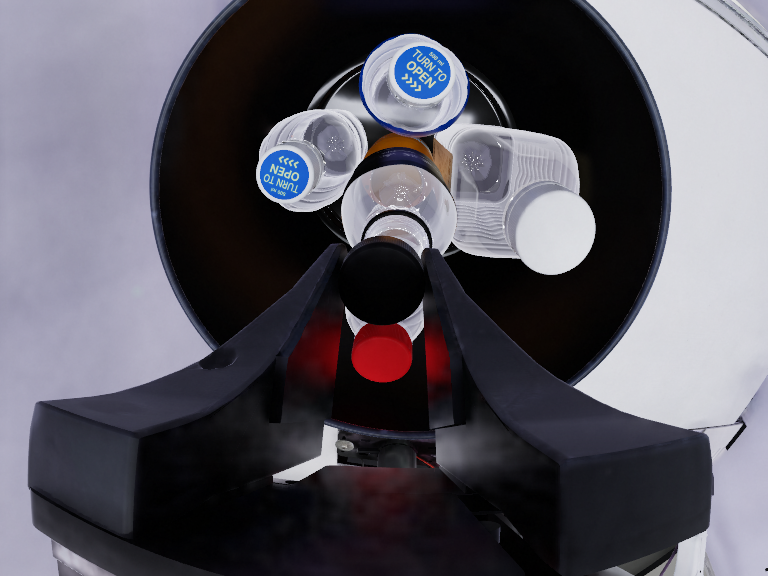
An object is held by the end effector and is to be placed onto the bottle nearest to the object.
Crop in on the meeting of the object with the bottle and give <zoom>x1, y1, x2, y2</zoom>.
<zoom>330, 170, 490, 330</zoom>
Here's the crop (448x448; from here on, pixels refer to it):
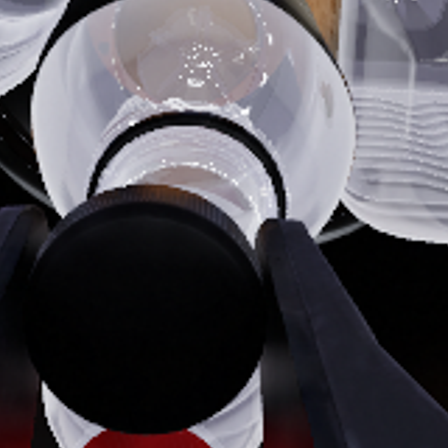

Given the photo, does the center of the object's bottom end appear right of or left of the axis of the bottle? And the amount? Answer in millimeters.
left, 3.8 mm

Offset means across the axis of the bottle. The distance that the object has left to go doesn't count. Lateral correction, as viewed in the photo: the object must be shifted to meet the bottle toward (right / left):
Right

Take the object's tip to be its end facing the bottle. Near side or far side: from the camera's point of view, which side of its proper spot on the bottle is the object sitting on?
Far side

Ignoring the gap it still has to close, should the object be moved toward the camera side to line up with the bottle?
Yes

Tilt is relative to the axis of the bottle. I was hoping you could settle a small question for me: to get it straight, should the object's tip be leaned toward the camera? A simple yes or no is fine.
Yes

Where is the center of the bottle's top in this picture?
[183, 239]

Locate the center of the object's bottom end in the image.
[147, 297]

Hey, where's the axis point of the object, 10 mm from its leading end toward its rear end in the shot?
[144, 322]

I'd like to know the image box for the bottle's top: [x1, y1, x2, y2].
[95, 155, 270, 317]

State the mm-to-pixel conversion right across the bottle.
7.0

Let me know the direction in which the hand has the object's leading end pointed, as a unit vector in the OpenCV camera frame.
[0.04, -0.33, 0.94]

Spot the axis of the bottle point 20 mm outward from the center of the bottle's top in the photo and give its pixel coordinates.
[177, 300]

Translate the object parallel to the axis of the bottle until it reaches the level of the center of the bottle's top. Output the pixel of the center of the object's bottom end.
[154, 251]
